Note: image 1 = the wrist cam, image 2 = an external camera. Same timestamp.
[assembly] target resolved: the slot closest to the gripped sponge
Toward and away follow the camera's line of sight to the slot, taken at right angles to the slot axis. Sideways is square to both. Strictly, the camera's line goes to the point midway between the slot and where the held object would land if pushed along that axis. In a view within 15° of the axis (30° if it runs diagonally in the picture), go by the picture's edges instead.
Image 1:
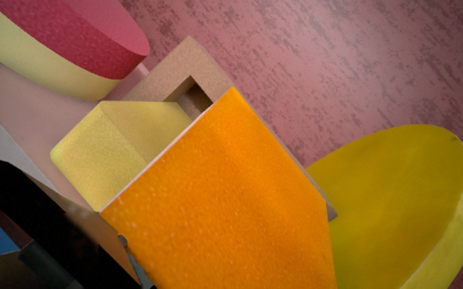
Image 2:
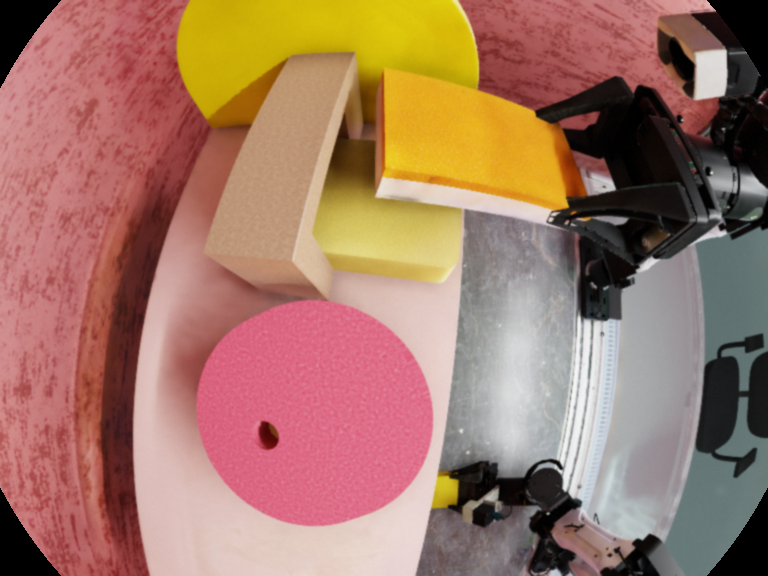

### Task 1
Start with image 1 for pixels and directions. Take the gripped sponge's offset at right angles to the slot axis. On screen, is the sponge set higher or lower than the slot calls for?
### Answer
lower
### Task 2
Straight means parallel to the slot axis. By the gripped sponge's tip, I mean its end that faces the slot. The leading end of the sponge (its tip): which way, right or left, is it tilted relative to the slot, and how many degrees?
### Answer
Right, 6°
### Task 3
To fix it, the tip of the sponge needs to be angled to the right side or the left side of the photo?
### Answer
It needs to be angled to the left side.
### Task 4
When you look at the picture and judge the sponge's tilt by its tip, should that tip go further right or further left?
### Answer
The tip should go further left.
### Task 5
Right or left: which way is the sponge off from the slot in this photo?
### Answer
It's off to the right.
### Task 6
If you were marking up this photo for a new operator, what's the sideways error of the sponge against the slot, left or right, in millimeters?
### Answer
Right, 25.7 mm
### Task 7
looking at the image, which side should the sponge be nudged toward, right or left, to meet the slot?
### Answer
left
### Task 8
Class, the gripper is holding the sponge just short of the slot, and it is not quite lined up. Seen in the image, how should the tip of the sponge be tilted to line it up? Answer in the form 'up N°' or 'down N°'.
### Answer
down 14°
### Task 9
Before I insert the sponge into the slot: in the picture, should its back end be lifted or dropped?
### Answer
Lifted
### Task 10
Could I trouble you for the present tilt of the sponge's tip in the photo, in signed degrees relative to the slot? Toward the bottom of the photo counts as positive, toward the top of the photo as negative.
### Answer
-14°
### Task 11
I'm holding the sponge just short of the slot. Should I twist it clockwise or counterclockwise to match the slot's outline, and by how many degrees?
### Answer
Counterclockwise, 2 degrees.
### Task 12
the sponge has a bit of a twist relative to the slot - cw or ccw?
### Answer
cw
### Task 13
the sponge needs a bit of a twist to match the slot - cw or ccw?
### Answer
ccw
